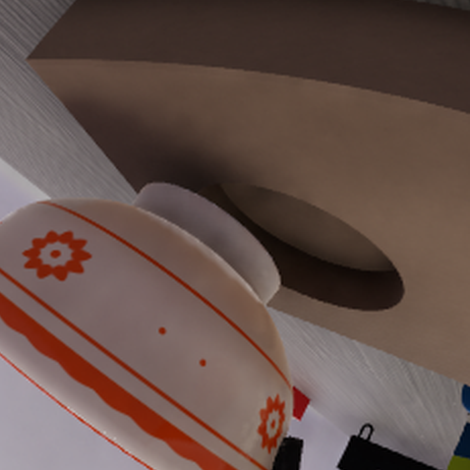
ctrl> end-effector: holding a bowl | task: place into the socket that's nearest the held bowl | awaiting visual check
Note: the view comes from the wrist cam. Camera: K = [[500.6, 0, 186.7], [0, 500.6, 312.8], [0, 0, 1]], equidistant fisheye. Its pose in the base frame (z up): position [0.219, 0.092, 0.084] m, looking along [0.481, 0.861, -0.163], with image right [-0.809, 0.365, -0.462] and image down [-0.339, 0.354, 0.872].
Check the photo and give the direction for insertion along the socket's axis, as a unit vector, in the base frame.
[0.00, 0.00, -1.00]
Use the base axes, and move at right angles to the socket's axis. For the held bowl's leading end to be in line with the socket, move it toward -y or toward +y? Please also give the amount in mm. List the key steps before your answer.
Move to the right ≈ 25.2 mm, along [-0.90, 0.44, 0.00]
Move away from the viewer ≈ 3.1 mm, along [0.44, 0.90, 0.00]
y: 25.2 × 0.44 + 3.1 × 0.9 = 13.9 mm
Answer: 13.9 mm +y
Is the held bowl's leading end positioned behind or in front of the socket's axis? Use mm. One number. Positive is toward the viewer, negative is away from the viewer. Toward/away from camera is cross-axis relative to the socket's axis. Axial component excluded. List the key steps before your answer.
Leading end at x=210, y=239, socket at x=295, y=254
Gap along the axis ≈ 9.4 mm
Pushed straight in, it lands at x=224, y=213
Its miss has a component of 3.6 px toward the viewer
Scale that way ≈ 1.17 px/mm
Offset = 3.6 / 1.17 = 3.1 mm
Answer: 3.1
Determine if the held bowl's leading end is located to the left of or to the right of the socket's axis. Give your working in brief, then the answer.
Leading end at x=210, y=239, socket at x=295, y=254
Gap along the axis ≈ 9.4 mm
Pushed straight in, it lands at x=224, y=213
Its miss has a component of 82.1 px to the left
Scale that way ≈ 3.25 px/mm
Offset = 82.1 / 3.25 = 25.3 mm
Answer: Left
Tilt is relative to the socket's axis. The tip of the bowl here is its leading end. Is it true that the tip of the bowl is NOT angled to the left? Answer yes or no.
yes
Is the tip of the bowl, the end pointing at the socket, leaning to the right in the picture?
Yes
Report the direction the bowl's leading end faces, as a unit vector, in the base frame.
[-0.11, 0.10, -0.99]
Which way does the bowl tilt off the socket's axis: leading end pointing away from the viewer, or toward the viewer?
Away
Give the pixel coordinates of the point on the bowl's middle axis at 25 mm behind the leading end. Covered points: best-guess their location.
x=160, y=304
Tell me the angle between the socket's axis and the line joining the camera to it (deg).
69
